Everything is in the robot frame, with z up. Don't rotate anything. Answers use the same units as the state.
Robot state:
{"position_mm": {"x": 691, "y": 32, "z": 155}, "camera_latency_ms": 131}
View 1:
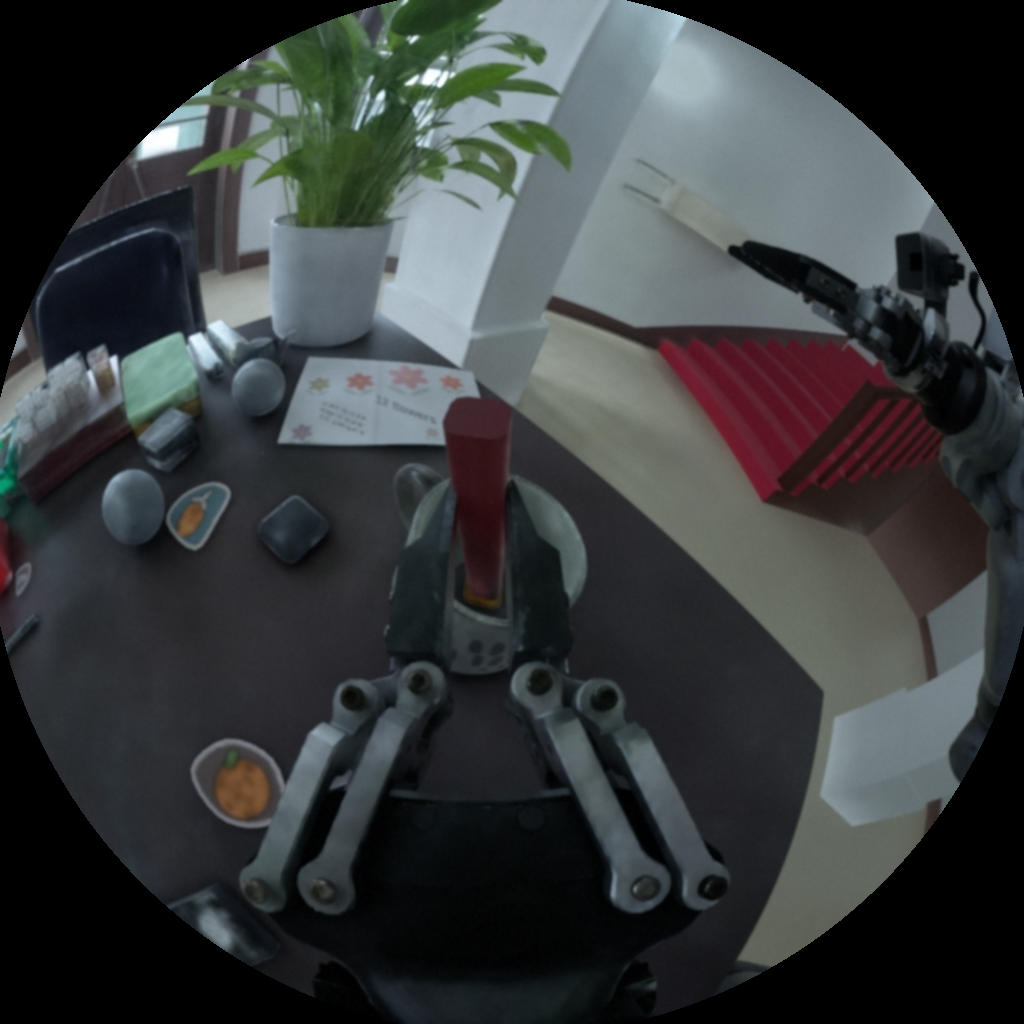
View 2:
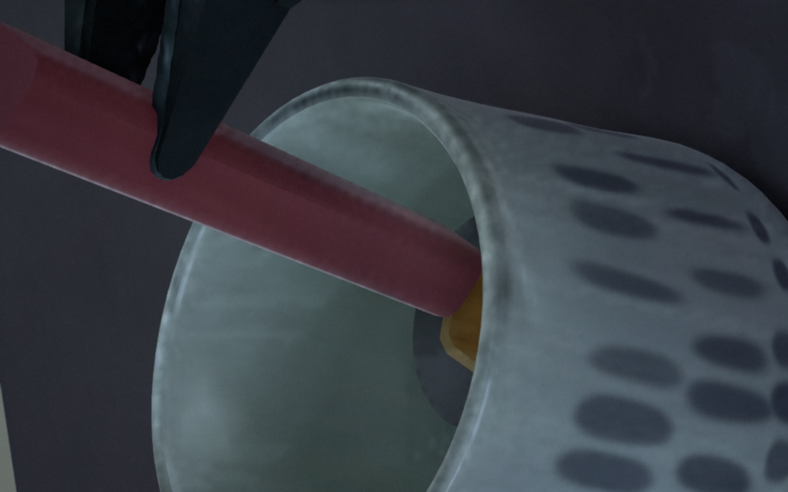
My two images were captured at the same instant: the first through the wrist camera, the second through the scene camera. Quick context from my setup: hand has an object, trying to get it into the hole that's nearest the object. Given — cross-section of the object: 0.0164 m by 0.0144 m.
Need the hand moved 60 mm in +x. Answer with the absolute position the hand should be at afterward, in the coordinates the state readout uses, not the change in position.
{"x": 751, "y": 32, "z": 155}

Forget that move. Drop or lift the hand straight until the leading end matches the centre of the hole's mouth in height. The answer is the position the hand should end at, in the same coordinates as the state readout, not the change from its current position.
{"x": 691, "y": 32, "z": 137}
